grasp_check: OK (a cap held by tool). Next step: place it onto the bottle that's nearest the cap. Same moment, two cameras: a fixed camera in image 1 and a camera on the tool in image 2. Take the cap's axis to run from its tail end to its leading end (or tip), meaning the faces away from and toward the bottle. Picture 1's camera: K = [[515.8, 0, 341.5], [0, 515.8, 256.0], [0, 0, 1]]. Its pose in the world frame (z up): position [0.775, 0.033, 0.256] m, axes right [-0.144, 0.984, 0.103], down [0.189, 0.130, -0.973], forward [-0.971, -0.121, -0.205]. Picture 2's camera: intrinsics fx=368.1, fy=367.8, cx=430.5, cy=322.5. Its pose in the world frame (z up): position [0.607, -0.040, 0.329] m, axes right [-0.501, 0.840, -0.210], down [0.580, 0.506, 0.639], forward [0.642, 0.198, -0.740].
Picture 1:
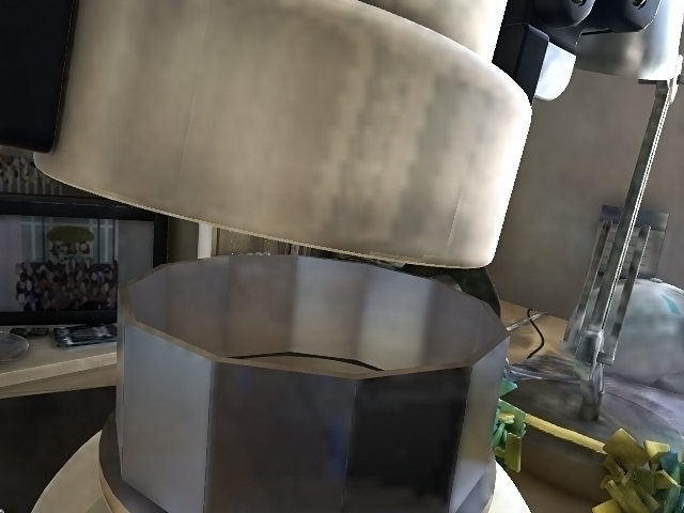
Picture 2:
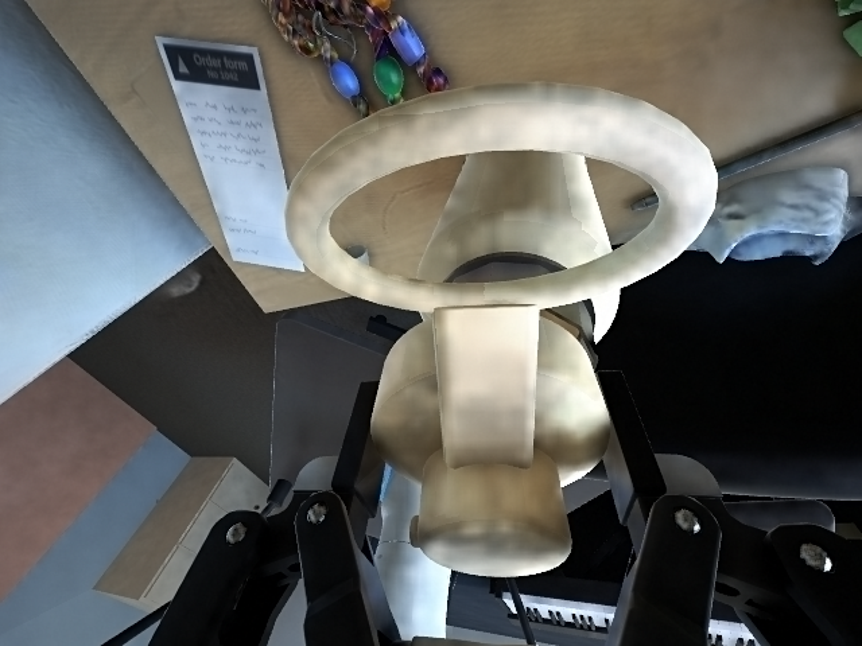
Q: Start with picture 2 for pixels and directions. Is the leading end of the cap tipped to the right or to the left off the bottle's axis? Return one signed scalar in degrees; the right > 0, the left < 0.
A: -8
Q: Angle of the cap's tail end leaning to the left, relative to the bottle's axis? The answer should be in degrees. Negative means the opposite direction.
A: -8
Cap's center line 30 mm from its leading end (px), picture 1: (316, 26)
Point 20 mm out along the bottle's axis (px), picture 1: (327, 178)
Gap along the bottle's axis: 14 mm
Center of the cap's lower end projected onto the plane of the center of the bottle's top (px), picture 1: (271, 290)
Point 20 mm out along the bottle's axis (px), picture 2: (502, 409)
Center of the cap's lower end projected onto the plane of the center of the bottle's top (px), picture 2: (487, 357)
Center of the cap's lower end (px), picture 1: (277, 212)
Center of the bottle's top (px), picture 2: (505, 366)
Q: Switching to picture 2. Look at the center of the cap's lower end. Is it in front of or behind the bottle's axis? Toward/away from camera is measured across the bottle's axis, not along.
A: In front
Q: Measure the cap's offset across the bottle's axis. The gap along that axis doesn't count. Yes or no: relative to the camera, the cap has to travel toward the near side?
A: No
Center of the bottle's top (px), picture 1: (316, 295)
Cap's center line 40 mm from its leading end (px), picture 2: (488, 502)
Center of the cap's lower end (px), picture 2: (483, 385)
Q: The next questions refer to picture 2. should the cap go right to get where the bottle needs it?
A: yes
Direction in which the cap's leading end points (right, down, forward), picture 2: [0.08, -0.64, 0.76]
